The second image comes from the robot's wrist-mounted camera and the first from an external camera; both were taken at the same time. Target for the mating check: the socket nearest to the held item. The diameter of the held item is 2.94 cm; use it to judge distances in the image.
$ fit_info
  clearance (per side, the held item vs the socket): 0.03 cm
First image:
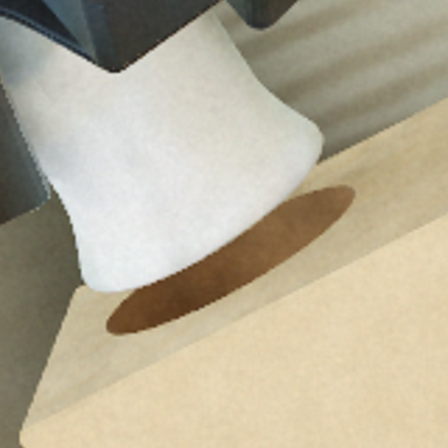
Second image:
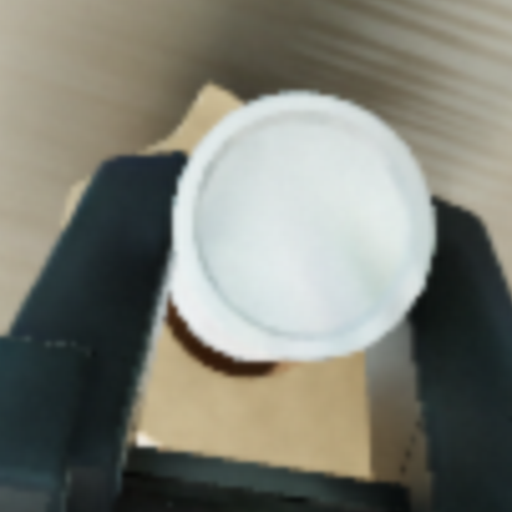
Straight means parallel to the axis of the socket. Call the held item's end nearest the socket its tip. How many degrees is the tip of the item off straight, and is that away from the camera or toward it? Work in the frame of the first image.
4.9°, away from the camera
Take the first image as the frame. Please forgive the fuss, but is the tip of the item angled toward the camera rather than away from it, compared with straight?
No
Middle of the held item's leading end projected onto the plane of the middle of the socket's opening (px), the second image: x=255, y=264
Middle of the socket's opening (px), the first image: x=230, y=259
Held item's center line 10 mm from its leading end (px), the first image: x=156, y=134
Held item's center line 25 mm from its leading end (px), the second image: x=279, y=244
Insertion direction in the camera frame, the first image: [0.48, 0.85, 0.24]
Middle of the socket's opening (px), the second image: x=250, y=276
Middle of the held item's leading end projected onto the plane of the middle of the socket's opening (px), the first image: x=230, y=254
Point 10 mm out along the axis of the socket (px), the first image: x=184, y=178
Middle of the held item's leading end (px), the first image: x=206, y=211
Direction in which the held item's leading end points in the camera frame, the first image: [0.51, 0.79, 0.33]
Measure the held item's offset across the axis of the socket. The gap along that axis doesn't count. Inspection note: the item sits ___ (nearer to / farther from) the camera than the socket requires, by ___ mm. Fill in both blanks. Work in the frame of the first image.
Farther from, 2.0 mm
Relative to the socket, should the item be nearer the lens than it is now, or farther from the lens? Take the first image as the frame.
Nearer
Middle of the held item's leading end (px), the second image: x=261, y=259
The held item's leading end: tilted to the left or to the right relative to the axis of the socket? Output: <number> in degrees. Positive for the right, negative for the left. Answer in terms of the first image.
+3.4
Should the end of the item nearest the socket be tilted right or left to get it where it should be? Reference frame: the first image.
left
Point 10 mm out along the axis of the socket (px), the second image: x=261, y=267
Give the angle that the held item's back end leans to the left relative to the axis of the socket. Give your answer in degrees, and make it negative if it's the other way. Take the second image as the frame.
+4.8
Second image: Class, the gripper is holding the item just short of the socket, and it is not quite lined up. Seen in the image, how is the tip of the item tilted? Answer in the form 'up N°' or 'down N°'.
up 3.5°
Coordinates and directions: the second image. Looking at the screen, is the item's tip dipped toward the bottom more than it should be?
No
